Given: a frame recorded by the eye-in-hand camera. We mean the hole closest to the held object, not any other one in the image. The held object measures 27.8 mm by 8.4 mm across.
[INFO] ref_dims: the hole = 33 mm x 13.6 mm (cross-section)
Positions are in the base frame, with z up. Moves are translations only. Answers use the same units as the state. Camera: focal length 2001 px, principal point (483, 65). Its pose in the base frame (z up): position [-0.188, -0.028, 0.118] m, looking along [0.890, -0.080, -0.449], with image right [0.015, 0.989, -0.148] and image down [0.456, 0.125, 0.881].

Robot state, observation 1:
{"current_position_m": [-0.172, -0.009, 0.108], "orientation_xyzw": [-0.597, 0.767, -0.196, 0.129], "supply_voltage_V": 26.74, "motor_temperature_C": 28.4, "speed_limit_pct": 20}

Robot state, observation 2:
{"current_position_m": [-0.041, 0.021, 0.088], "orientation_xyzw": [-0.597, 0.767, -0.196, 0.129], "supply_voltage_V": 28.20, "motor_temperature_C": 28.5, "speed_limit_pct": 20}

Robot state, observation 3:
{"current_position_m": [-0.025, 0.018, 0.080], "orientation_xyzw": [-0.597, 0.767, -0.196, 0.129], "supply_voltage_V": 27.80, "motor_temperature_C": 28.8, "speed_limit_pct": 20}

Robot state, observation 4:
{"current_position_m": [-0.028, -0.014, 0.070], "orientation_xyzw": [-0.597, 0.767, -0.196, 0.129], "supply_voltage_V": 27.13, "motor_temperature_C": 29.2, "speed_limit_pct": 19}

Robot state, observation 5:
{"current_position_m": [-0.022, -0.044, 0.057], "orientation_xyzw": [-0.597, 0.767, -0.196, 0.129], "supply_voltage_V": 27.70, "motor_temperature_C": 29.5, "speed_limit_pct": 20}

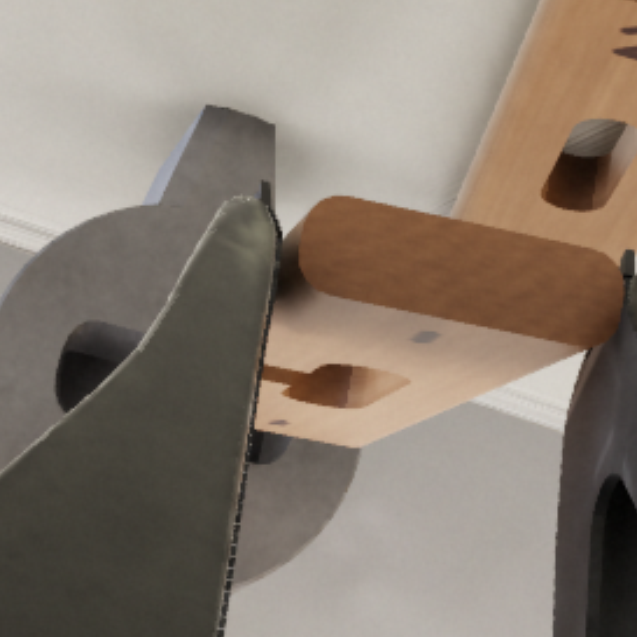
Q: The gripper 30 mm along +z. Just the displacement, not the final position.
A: [0.000, 0.000, 0.030]
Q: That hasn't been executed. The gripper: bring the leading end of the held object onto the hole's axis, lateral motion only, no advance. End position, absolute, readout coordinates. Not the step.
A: [-0.025, -0.051, 0.053]
